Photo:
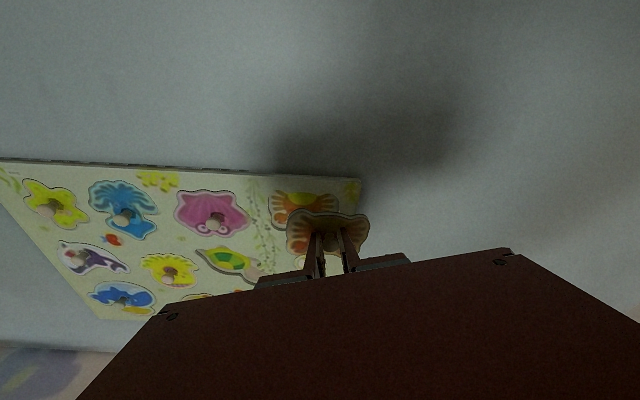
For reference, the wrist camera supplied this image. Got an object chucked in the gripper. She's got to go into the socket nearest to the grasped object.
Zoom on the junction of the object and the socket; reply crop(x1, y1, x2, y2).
crop(230, 150, 410, 330)
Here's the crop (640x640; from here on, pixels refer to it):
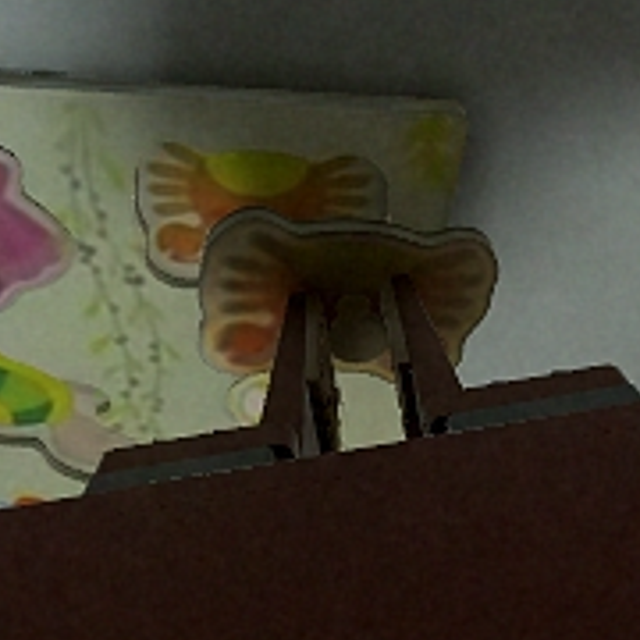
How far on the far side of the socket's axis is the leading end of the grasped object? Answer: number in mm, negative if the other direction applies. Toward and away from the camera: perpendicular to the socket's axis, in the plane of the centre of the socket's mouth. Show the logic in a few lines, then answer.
Leading end at [342, 297], socket at [261, 225]
Gap along the axis ≈ 31.0 mm
Pushed straight in, it lands at [341, 203]
Its miss has a component of 26.1 px nearer to the camera
Scale that way ≈ 3.31 px/mm
Offset = 26.1 / 3.31 = 7.9 mm
Final answer: -7.9
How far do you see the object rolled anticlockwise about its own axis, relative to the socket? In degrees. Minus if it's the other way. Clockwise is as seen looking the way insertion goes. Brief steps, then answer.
Across its leading end, its midline runs from [196, 285] to [480, 309]
Matched to the socket, that would run from [195, 295] to [483, 299]
So it's rolled about 6° clockwise
Final answer: -6
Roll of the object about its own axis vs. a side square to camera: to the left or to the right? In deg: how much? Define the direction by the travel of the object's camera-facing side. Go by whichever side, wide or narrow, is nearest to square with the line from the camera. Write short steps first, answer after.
Across its leading end, its midline runs from [196, 285] to [480, 309]
Square to the camera, that would run from [198, 316] to [486, 278]
So it's rolled about 17° to the right
Final answer: right, 17°
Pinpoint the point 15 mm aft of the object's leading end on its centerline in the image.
[349, 352]
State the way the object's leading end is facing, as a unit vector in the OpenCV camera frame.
[-0.08, -0.61, 0.79]
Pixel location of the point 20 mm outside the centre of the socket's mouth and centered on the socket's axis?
[255, 284]
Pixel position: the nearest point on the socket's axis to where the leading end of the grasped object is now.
[251, 320]
